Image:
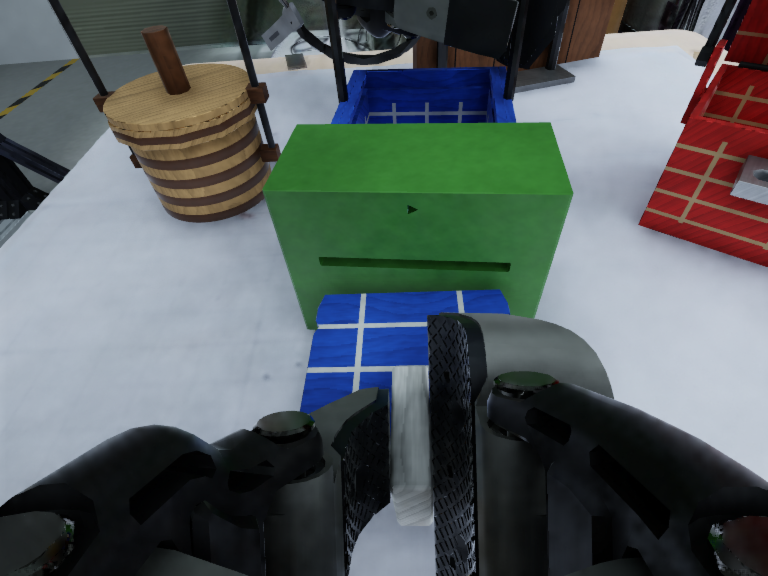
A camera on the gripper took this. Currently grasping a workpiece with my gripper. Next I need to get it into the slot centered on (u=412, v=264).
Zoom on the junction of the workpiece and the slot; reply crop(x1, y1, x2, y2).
crop(250, 170, 610, 530)
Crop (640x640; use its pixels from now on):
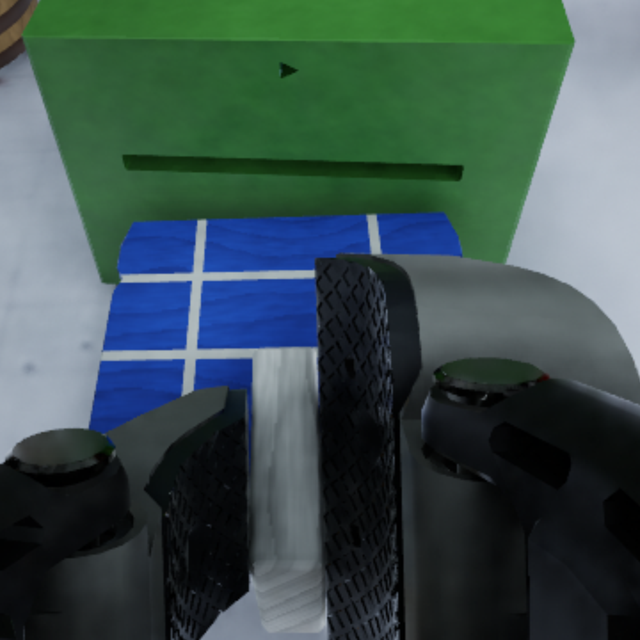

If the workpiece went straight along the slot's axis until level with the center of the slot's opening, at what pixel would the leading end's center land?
(288, 205)

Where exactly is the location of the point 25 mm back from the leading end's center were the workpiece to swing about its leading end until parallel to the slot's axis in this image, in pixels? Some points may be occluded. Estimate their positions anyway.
(277, 318)

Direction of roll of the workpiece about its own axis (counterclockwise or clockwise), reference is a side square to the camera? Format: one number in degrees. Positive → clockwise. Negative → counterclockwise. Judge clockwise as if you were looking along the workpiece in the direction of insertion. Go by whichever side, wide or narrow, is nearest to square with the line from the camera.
-1

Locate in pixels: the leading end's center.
(286, 222)

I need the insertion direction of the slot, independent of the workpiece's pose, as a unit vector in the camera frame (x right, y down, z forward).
[0.11, -0.73, 0.67]

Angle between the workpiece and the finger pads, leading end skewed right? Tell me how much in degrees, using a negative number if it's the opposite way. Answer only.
0

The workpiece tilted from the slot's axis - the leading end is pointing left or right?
left

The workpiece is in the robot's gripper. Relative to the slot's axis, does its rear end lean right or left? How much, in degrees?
5 degrees right

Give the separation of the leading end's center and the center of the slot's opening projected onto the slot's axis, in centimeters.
0.5

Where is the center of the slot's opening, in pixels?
(288, 167)

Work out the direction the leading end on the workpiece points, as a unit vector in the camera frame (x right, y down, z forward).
[0.03, -0.73, 0.68]

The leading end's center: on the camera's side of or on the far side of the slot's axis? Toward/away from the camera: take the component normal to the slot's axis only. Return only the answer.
far side

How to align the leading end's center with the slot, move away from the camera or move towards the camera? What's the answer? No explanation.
towards

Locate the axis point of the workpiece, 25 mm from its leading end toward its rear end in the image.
(288, 318)

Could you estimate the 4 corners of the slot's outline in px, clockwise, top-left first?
(121, 154), (464, 165), (460, 181), (125, 169)
